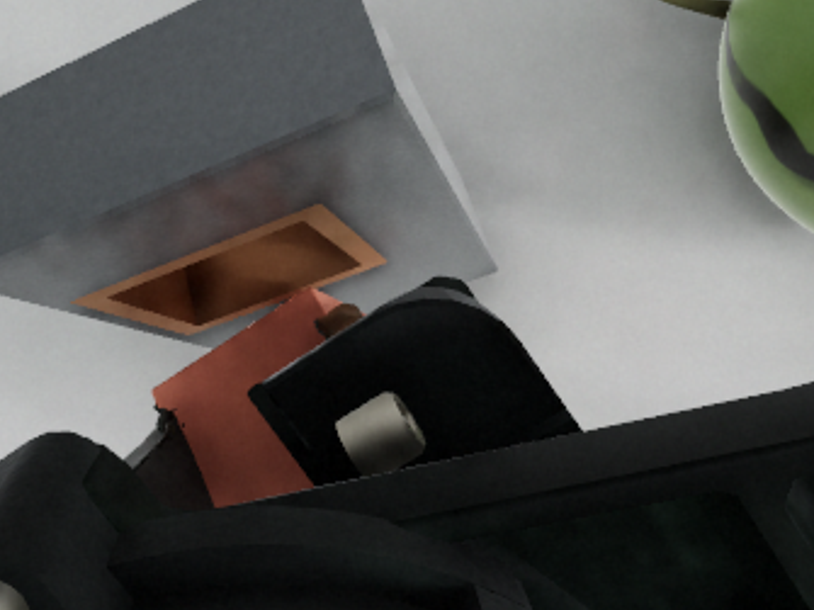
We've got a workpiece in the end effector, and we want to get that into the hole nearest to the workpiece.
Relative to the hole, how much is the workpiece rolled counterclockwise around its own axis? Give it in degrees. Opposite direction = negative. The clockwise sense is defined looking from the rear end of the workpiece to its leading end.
2

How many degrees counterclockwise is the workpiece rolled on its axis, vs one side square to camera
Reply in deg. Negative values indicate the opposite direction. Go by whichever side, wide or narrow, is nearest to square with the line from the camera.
17

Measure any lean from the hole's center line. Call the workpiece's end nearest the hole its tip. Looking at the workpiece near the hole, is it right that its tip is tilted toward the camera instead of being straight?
No

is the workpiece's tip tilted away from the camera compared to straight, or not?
yes

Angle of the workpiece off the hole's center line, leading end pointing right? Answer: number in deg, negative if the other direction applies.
-12

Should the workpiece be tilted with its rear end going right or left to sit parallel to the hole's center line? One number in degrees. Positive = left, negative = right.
12

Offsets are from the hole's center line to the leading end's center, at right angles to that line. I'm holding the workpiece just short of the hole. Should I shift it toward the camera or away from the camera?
I should shift it toward the camera.

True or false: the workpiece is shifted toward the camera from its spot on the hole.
False
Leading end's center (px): (265, 348)
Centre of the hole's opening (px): (243, 280)
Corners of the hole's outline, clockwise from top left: (104, 298), (303, 219), (362, 265), (198, 326)
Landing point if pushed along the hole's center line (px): (252, 299)
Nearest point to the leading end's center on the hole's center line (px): (257, 333)
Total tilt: 12°
